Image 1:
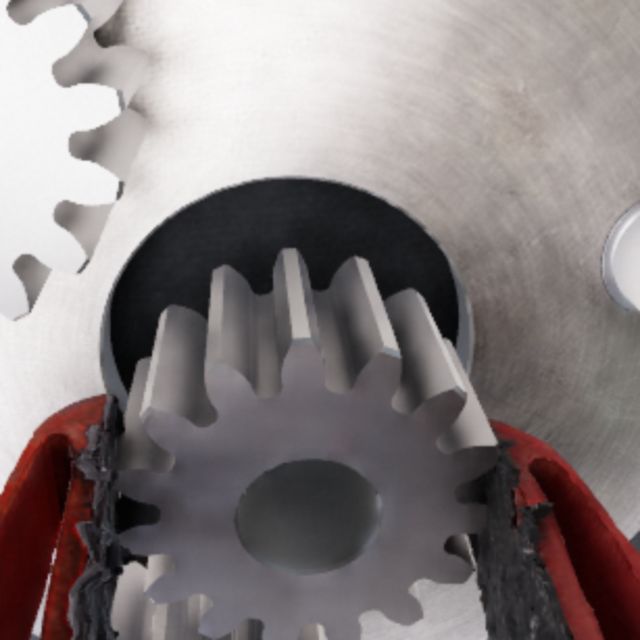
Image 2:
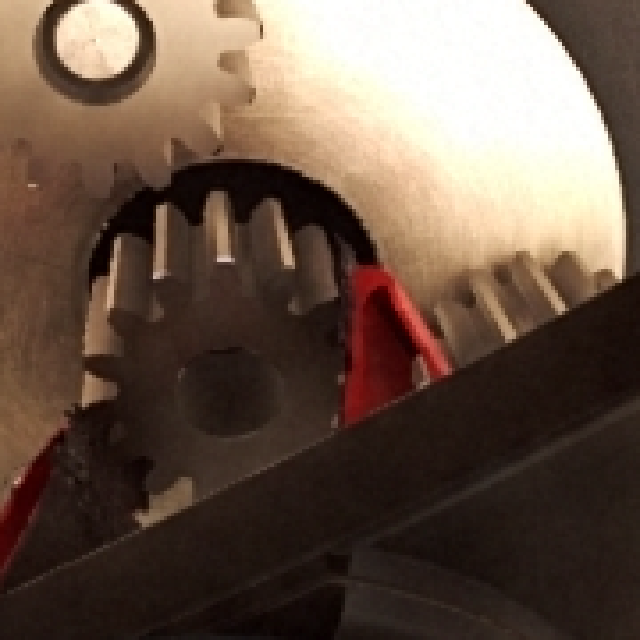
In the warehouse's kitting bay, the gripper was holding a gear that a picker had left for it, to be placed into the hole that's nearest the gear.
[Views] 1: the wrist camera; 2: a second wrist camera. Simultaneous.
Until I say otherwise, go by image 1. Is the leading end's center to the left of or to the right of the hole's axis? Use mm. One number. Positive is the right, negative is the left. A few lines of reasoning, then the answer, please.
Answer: Leading end at [296, 400], hole at [288, 358]
Gap along the axis ≈ 6.6 mm
Pushed straight in, it lands at [294, 375]
Its miss has a component of 4.0 px to the right
Scale that way ≈ 7.36 px/mm
Offset = 4.0 / 7.36 = 0.5 mm
Answer: 0.5

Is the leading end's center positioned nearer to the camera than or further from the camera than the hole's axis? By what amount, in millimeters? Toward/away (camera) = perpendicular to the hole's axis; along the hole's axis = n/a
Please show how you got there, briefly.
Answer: Image 1: leading end at [296, 400], hole at [288, 358]
Image 2: leading end at [222, 312], hole at [234, 303]
Let g be the gap along the axis, d the offset away from image 1's camera, and s the offset to the right in image 1
s ≈ 0.5 mm
In image 1 it looks 5.5 mm out along the axis: 0.48 g + 0.88 d = 5.5
In image 2 it looks 1.3 mm out along the axis: 0.45 g - 0.72 d + 0.53 s = 1.3
Solving: g = 6.6 mm, d = 2.7 mm
Answer: Further, 2.7 mm

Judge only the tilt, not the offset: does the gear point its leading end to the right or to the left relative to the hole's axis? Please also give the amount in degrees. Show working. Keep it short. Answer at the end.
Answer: Leading end at [296, 400]
20 mm back along its center line: [306, 490]
If it were straight, that would be at [306, 492]
The difference has a component of 0.3 px to the left
At about 9.06 px/mm, that's 0.3 / 9.06 = 0.0 mm
Its tail end leans asin(0.0 / 20) = 0° that way
Answer: 0°

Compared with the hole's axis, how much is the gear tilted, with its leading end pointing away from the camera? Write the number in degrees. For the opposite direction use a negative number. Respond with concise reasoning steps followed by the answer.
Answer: Leading end at [296, 400]
20 mm back along its center line: [306, 490]
If it were straight, that would be at [306, 492]
The difference has a component of 2.4 px nearer to the camera
At about 7.14 px/mm, that's 2.4 / 7.14 = 0.3 mm
Its tail end leans asin(0.3 / 20) = 1° that way, so its leading end points further from the camera
Answer: 1
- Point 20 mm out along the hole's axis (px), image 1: [296, 440]
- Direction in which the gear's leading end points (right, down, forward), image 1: [0.05, -0.34, 0.94]
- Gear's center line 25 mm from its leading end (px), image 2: [228, 394]
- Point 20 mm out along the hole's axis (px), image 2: [239, 362]
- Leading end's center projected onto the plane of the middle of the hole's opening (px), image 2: [221, 294]
